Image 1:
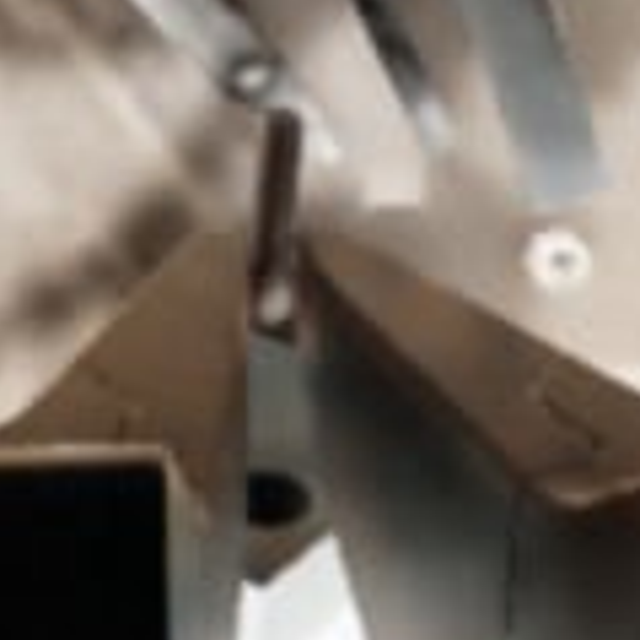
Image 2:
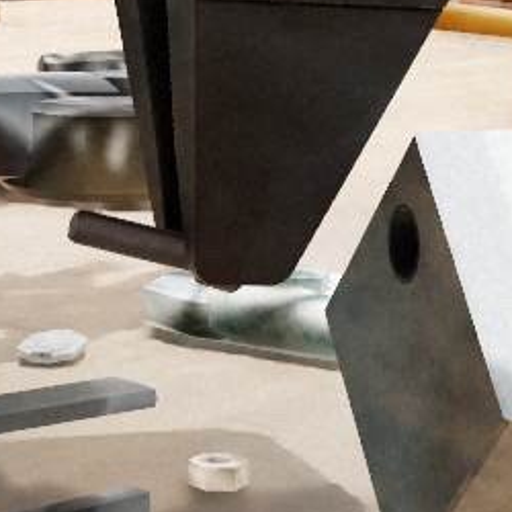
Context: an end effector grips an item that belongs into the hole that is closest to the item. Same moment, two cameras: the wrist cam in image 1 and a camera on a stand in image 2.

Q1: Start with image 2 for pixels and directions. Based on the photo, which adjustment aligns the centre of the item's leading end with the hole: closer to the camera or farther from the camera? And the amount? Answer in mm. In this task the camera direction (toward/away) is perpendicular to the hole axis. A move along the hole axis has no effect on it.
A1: 0.4 mm closer
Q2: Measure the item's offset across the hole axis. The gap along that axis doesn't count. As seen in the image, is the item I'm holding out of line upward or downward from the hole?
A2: downward
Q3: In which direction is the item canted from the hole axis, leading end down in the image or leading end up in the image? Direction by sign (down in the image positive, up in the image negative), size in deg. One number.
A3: 14.6
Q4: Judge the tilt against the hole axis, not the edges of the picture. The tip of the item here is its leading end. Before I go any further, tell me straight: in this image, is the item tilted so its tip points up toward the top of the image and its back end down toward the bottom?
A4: No
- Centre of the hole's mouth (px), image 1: (263, 498)
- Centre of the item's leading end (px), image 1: (262, 302)
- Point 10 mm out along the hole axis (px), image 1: (264, 405)
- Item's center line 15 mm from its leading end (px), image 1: (277, 167)
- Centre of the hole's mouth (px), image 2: (403, 244)
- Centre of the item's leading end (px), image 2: (241, 265)
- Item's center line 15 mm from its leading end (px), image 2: (116, 236)
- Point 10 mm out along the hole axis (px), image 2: (322, 247)
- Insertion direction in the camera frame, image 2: [0.93, 0.00, 0.37]
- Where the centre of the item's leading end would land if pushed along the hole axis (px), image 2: (403, 259)
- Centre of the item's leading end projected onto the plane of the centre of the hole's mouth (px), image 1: (261, 487)
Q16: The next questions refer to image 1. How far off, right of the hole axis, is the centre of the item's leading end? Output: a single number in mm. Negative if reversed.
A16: -0.2
